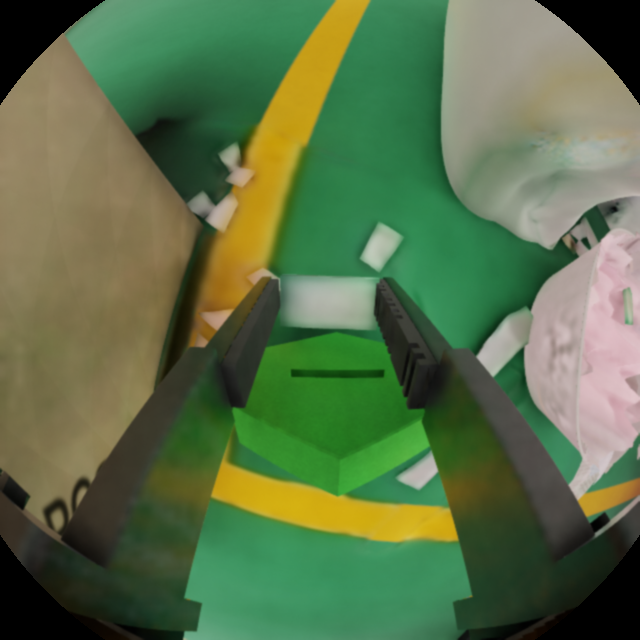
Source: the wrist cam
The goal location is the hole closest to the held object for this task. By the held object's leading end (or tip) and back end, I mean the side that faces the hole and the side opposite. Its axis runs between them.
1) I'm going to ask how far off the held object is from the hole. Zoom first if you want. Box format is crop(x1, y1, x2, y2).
crop(210, 200, 440, 430)
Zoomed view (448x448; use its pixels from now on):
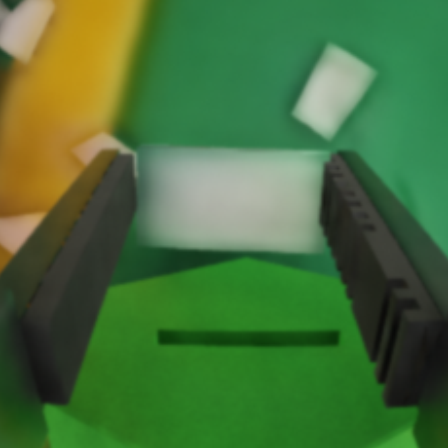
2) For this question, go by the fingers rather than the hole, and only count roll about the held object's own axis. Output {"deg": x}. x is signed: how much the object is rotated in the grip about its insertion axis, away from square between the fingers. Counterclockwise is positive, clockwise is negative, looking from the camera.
{"deg": -11}
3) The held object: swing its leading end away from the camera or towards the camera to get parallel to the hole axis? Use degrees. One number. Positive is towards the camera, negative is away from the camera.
1
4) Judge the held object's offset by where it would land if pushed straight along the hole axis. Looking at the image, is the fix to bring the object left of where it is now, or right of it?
The fix is to bring it right.
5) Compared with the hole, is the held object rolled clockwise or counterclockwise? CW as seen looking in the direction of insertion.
clockwise
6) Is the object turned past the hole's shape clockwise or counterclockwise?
clockwise
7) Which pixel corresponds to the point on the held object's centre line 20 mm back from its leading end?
(228, 151)
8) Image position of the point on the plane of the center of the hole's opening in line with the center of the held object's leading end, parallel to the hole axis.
(228, 339)
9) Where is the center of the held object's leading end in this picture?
(228, 249)
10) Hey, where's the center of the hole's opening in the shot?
(249, 338)
